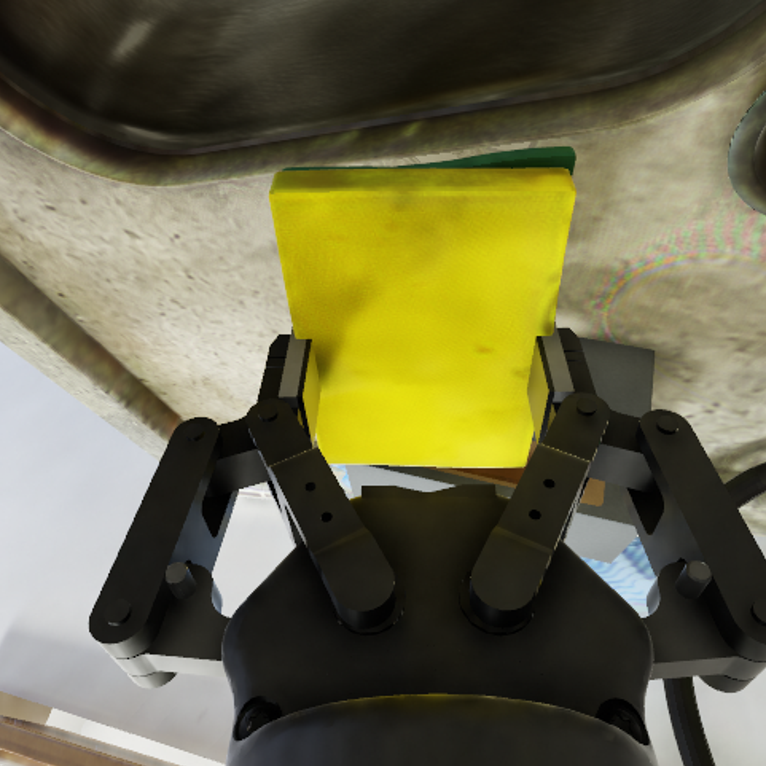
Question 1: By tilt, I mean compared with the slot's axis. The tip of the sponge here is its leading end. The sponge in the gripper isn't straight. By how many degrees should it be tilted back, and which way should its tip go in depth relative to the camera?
13°, tip away from the camera
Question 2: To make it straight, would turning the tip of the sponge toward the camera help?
No
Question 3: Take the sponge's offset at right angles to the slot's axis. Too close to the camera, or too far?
Too close.
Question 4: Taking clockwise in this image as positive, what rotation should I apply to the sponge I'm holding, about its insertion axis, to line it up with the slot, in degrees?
+13°
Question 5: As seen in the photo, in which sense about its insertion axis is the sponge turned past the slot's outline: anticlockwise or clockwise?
anticlockwise
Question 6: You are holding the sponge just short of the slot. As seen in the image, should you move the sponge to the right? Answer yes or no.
Yes
